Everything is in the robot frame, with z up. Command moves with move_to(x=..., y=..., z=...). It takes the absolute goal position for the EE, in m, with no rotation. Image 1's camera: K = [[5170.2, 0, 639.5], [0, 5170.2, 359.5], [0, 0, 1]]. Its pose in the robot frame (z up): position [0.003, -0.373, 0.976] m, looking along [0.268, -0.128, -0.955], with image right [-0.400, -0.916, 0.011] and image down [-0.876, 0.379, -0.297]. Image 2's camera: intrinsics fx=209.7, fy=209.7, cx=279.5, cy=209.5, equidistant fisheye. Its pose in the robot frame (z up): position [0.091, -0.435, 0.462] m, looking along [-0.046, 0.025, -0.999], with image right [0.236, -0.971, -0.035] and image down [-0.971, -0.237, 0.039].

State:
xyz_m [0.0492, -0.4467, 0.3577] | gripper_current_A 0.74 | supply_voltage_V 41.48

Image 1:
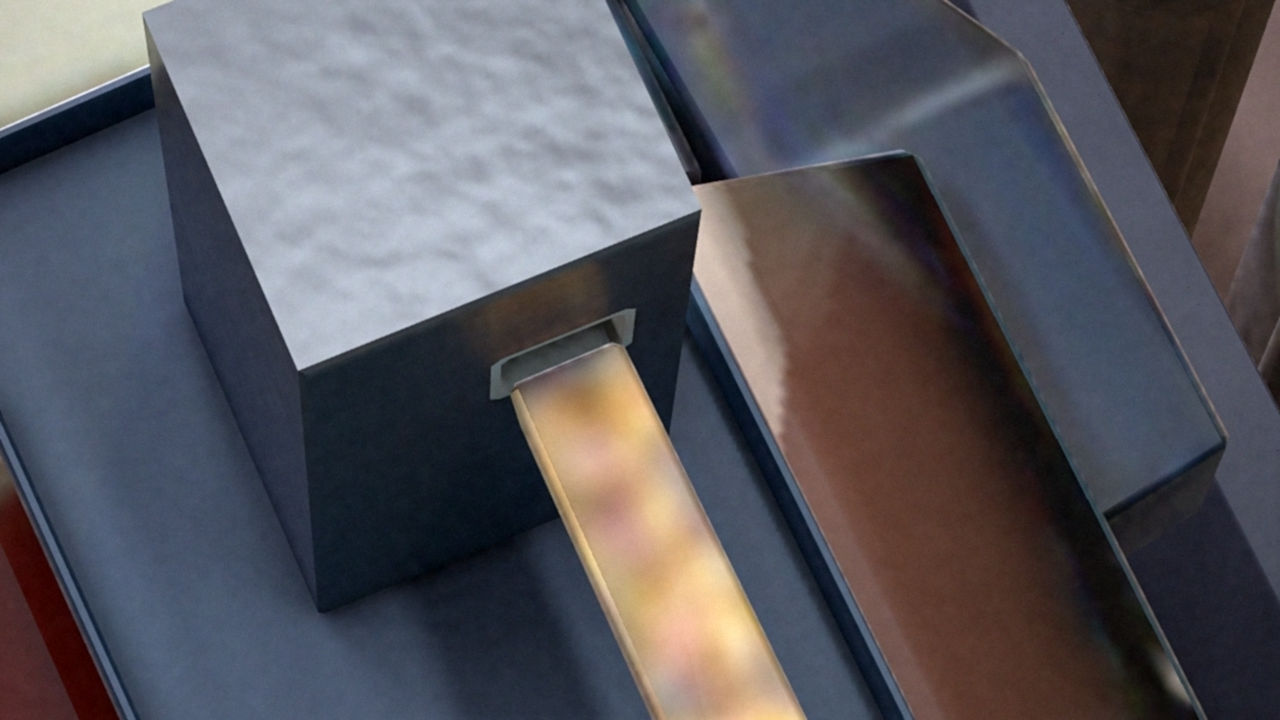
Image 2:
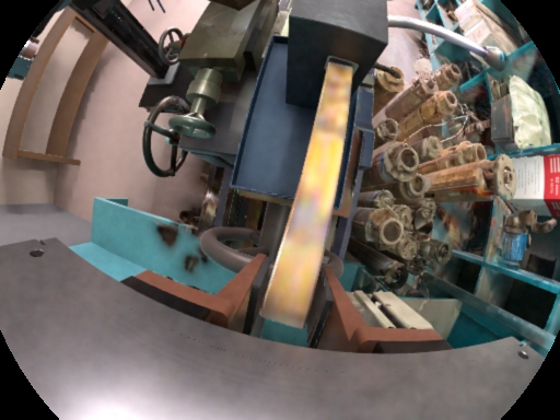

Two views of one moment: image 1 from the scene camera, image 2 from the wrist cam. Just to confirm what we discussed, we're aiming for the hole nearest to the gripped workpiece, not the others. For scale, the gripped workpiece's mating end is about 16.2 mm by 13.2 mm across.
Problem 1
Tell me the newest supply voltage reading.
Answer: 41.48 V
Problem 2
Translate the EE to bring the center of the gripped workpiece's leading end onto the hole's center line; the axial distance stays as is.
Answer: move_to(x=0.0492, y=-0.4473, z=0.3575)
